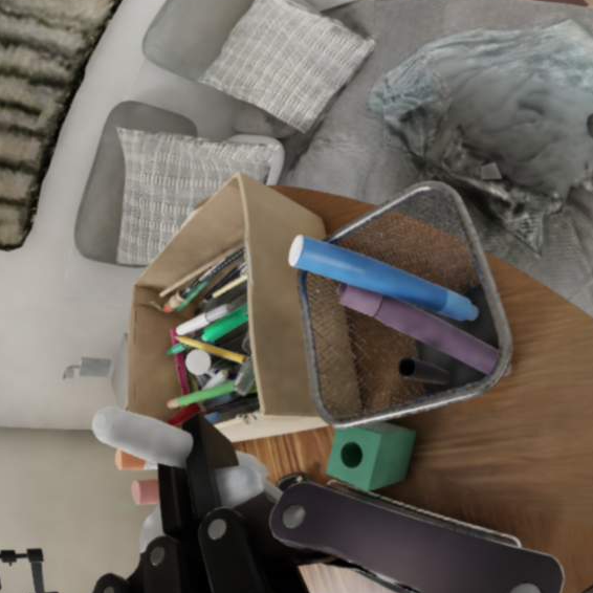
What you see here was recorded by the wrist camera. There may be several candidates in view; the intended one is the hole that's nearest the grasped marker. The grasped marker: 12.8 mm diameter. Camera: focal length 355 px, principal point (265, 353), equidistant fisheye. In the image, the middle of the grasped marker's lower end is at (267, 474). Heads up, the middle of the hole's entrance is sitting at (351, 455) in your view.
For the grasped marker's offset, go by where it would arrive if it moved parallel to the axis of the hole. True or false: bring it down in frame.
False

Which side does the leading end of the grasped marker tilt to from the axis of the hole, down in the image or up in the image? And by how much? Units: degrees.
7.9° down

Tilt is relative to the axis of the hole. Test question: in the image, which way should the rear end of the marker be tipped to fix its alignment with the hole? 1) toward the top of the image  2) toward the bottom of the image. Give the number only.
2

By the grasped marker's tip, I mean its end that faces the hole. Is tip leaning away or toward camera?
away

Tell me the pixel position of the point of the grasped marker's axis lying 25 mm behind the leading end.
(247, 468)

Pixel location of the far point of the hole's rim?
(340, 456)

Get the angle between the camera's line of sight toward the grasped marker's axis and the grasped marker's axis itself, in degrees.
20.9

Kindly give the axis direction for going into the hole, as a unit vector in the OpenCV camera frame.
[0.75, 0.14, 0.65]

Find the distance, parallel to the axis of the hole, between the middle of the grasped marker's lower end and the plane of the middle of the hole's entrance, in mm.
72 mm

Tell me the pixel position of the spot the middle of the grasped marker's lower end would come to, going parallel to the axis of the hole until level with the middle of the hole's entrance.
(351, 462)

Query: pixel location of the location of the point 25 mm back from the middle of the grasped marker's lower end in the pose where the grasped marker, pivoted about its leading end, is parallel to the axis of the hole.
(225, 478)
